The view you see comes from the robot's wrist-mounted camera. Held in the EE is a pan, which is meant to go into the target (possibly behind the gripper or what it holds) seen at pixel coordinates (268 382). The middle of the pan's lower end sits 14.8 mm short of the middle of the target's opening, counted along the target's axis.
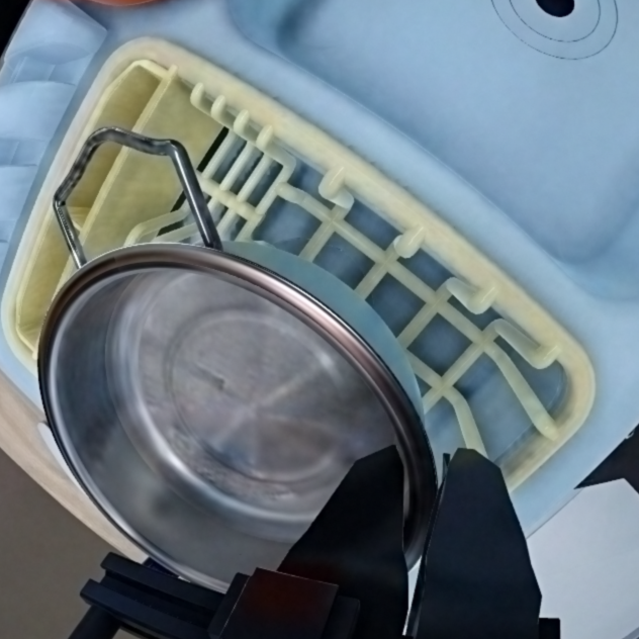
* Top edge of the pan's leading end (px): (238, 246)
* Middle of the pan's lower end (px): (253, 405)
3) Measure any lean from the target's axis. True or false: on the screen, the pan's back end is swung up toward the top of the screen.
False
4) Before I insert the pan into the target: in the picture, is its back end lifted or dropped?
Dropped
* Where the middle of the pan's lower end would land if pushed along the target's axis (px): (269, 384)
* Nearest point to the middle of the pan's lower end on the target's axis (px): (252, 402)
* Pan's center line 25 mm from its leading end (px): (208, 462)
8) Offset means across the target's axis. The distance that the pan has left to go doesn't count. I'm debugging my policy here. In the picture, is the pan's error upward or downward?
Downward
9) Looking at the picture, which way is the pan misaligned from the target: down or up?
Down
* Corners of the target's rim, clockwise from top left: (177, 68), (592, 393), (343, 603), (32, 364)
